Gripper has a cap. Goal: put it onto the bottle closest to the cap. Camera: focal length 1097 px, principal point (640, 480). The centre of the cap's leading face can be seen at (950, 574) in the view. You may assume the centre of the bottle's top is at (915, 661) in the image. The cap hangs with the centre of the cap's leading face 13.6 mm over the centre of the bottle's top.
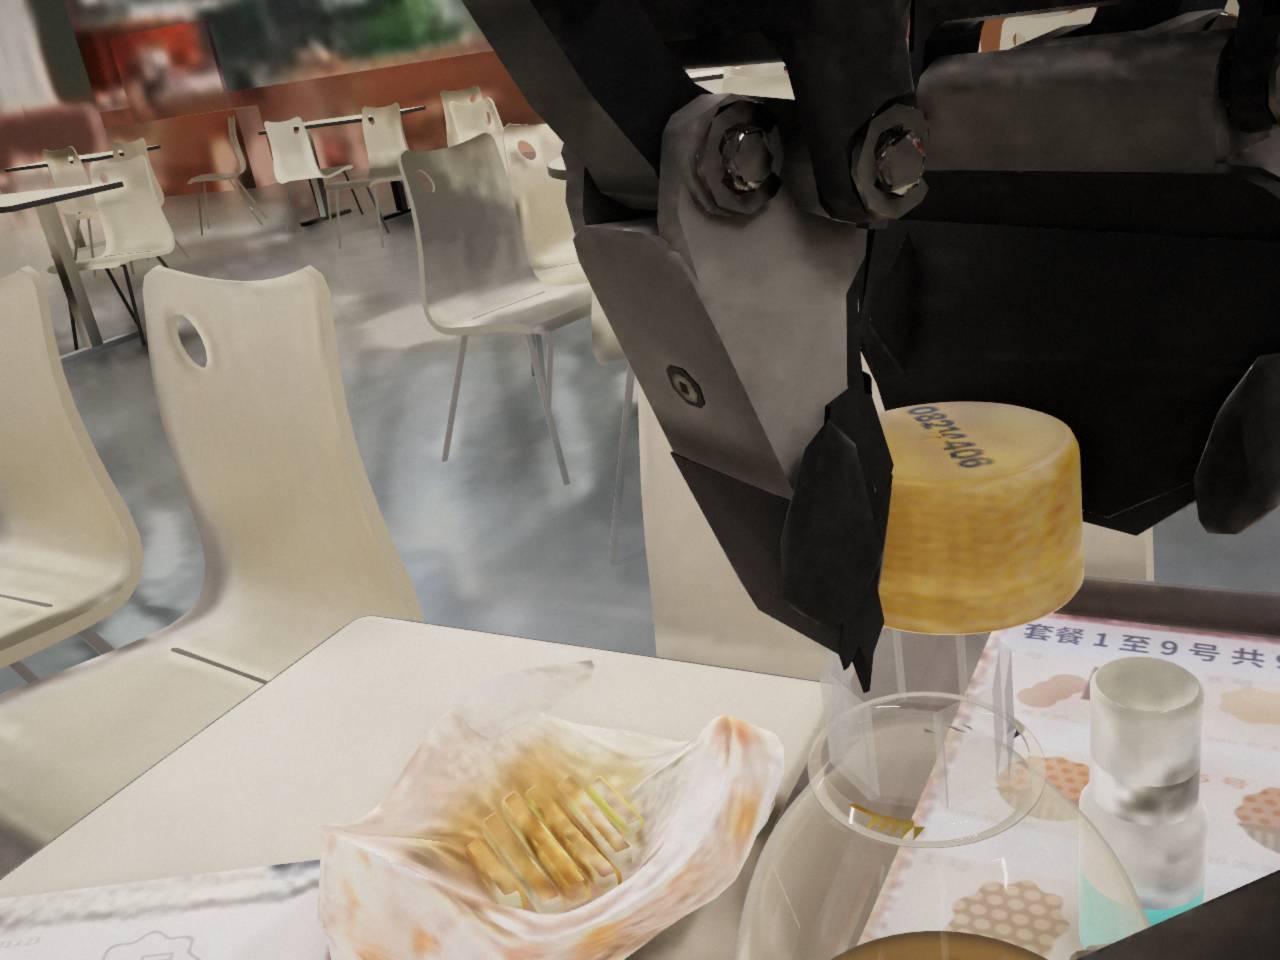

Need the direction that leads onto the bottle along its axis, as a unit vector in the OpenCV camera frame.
[0.16, 0.91, 0.39]

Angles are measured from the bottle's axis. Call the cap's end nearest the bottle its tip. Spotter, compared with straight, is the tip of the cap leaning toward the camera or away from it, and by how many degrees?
Toward the camera, 3°

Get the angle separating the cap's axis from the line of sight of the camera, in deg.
63

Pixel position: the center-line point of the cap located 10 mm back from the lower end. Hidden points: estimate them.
(946, 496)

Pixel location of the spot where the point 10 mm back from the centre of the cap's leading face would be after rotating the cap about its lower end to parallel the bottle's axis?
(946, 498)

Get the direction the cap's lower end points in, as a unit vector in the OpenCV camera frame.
[0.15, 0.93, 0.35]

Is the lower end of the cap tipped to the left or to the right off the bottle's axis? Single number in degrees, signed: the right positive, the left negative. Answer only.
0

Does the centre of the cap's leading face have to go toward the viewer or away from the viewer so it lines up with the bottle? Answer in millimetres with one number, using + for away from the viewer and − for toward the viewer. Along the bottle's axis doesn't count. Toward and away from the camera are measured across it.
+2.4

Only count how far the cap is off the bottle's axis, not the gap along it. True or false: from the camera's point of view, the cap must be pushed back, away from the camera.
True

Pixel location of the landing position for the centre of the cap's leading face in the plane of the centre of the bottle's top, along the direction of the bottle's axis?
(955, 672)
